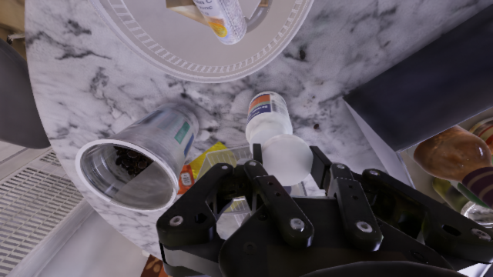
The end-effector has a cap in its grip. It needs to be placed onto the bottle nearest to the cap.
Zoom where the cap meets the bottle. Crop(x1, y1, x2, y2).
crop(230, 100, 350, 220)
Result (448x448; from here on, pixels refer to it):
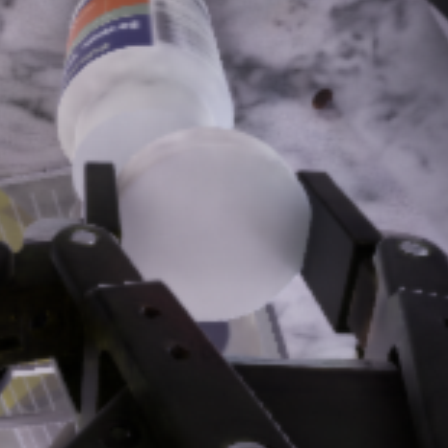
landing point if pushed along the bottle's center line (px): [194, 167]
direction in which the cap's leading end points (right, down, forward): [0.04, -0.37, 0.93]
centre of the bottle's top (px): [147, 174]
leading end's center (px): [202, 216]
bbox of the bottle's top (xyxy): [71, 109, 224, 231]
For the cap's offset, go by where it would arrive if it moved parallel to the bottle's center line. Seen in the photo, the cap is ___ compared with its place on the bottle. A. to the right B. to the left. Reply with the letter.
A
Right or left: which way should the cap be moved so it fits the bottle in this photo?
left
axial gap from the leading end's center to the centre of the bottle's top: 20.5 mm
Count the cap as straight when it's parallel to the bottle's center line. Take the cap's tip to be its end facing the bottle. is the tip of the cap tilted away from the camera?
yes
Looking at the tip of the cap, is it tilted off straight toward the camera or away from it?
Away
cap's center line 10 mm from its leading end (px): [208, 237]
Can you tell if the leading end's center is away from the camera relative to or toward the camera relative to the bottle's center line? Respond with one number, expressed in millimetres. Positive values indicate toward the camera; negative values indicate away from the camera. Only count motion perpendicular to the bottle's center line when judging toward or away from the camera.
0.8
